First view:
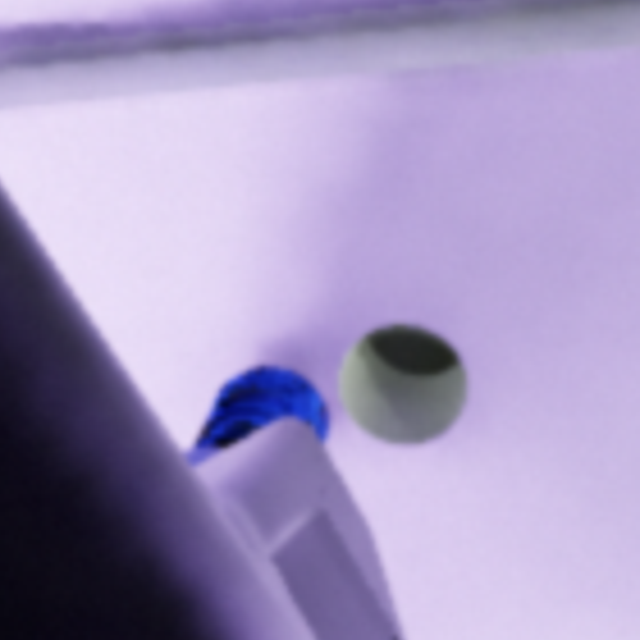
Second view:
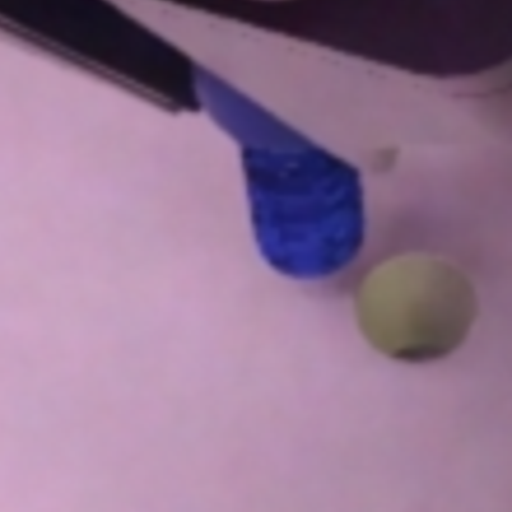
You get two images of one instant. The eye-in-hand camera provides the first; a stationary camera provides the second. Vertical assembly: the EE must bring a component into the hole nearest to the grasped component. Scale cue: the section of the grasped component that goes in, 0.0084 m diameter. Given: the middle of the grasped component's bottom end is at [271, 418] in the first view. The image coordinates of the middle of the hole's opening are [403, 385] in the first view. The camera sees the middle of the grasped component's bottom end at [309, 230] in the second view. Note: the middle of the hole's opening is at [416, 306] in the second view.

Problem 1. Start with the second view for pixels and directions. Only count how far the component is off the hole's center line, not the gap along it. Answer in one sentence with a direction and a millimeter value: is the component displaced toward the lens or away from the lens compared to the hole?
It is displaced 5.2 mm away from the lens.

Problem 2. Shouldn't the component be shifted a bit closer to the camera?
Yes

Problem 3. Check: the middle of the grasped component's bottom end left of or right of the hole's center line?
left

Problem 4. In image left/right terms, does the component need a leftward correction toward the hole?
No

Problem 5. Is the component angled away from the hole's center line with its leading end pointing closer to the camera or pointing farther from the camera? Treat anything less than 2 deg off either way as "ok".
ok
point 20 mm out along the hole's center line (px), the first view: [371, 500]
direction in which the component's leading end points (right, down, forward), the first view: [0.19, -0.39, 0.90]
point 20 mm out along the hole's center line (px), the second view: [406, 160]
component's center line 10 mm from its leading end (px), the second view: [300, 157]
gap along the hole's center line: 3.7 mm
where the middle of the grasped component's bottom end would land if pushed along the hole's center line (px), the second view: [313, 256]
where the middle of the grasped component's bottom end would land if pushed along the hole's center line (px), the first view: [279, 399]
